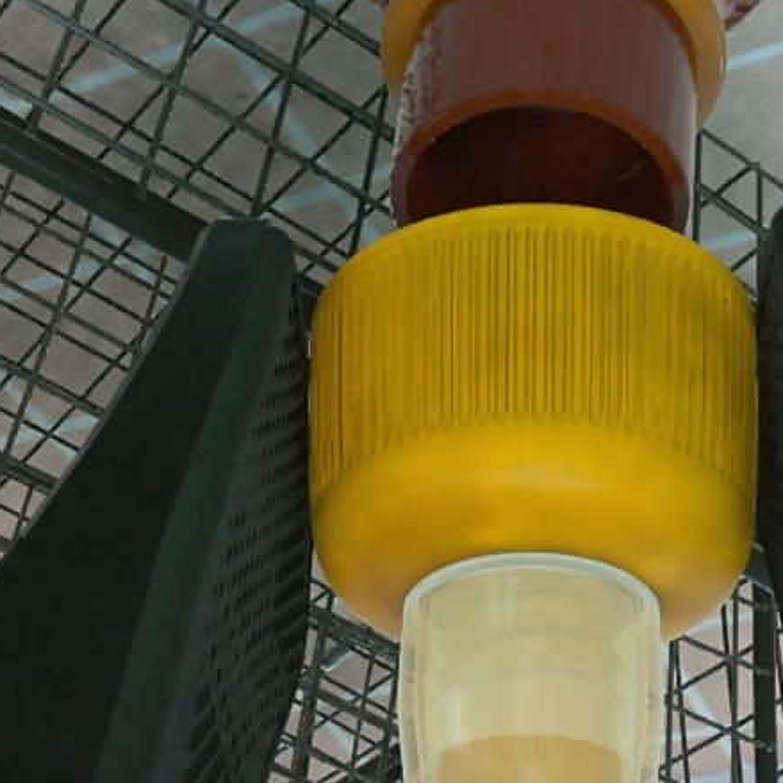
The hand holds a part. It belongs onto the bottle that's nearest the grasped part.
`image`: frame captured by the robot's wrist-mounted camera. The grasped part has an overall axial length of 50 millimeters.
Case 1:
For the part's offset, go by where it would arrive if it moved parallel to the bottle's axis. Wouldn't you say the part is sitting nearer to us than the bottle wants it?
Yes

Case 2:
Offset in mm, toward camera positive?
2.0 mm

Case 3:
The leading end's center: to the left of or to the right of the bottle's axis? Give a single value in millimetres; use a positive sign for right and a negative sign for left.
0.3

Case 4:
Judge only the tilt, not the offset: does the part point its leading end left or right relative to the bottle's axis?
left

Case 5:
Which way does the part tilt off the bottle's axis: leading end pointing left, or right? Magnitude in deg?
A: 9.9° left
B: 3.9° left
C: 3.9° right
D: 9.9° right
B

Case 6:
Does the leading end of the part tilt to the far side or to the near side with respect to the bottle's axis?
near side

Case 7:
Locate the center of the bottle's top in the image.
[538, 206]

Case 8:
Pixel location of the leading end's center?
[532, 333]

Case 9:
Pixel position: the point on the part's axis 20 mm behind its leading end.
[534, 583]

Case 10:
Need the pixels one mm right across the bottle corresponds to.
12.5

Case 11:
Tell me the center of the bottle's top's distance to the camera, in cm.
14.7 cm

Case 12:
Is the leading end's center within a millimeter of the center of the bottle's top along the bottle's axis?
no

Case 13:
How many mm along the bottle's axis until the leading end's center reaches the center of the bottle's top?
15.5 mm

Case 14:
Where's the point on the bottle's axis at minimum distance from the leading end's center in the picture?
[527, 351]

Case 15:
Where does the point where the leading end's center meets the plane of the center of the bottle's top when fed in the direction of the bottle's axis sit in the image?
[543, 189]
